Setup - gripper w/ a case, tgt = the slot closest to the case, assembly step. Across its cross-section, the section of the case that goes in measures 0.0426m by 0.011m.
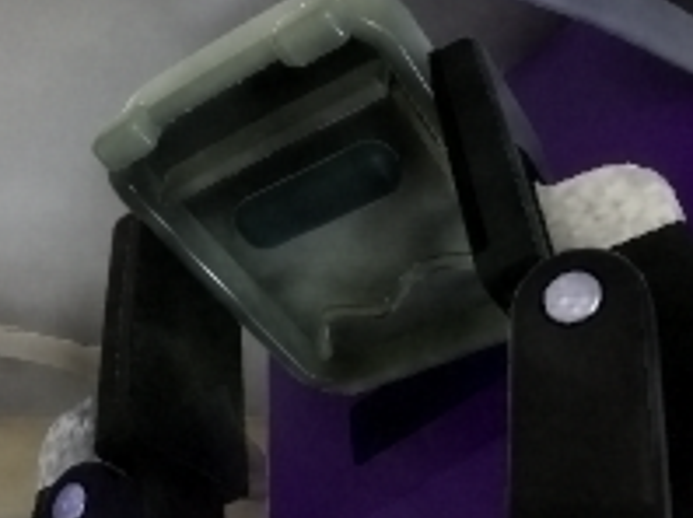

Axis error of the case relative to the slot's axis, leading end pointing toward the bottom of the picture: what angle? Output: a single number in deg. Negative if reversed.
13
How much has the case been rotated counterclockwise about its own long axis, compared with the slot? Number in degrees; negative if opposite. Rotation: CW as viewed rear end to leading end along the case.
-5
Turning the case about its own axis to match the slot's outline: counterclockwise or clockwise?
counterclockwise
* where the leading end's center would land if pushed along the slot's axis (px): (458, 349)
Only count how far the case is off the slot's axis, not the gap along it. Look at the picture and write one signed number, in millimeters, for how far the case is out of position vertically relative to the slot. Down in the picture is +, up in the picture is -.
-3.5 mm
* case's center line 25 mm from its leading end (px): (357, 228)
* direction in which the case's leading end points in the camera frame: [0.48, 0.63, 0.61]
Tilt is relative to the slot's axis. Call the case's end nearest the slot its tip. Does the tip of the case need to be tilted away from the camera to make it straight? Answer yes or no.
no
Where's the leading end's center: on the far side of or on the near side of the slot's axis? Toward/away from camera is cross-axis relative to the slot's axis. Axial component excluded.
far side
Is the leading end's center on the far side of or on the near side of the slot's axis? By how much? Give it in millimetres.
far side, 1.8 mm
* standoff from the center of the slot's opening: 3.2 mm
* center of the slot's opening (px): (452, 372)
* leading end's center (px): (445, 340)
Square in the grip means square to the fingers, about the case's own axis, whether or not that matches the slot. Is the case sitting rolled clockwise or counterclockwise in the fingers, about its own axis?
clockwise
